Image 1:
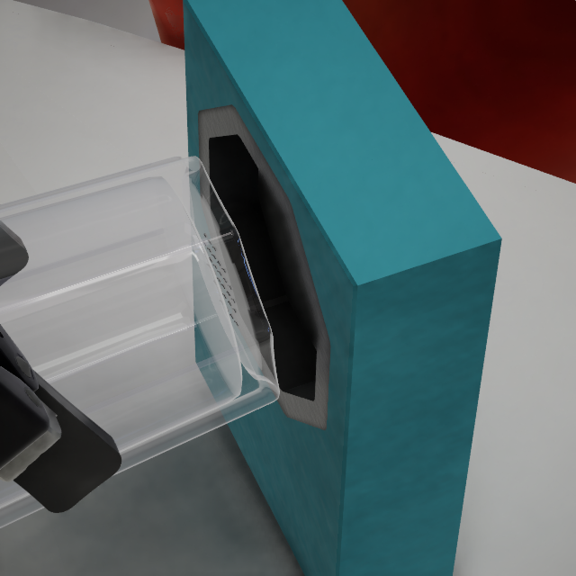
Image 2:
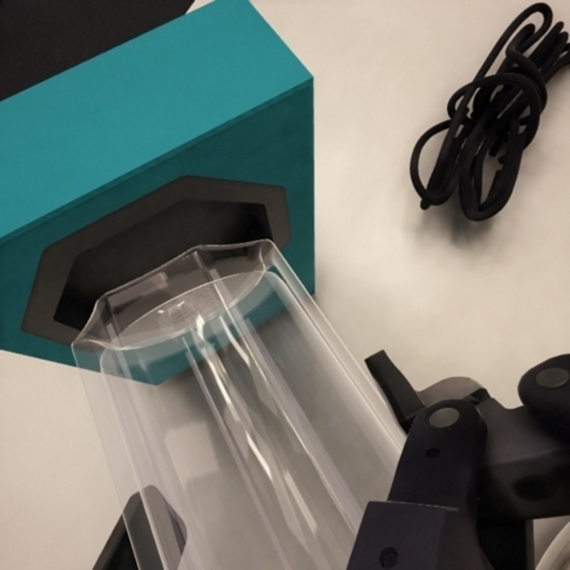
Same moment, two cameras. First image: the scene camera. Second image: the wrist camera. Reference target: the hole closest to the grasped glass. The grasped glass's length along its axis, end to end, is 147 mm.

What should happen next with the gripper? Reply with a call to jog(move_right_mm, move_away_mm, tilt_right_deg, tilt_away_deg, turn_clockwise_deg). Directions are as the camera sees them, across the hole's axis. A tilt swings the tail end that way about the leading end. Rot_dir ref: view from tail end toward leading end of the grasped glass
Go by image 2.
jog(1.3, -1.1, 0, -5, 0)
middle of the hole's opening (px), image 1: (260, 267)
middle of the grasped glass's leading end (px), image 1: (230, 274)
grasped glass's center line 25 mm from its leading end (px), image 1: (139, 307)
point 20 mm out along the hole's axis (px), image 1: (188, 290)
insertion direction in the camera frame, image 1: [0.92, -0.30, 0.27]
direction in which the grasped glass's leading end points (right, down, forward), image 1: [0.92, -0.34, 0.19]
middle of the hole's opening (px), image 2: (178, 277)
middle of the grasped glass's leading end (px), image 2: (185, 299)
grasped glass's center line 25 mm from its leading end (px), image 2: (219, 367)
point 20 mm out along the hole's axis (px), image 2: (204, 327)
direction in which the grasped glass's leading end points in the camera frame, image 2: [-0.49, -0.84, 0.25]
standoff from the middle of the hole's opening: 0.008 m
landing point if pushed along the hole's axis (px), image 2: (175, 280)
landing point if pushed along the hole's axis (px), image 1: (258, 265)
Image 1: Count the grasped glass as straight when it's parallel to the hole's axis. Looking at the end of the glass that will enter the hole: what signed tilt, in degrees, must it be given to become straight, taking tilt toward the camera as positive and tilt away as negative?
-5°
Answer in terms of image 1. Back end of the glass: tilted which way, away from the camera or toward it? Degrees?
Away from the camera, 5°
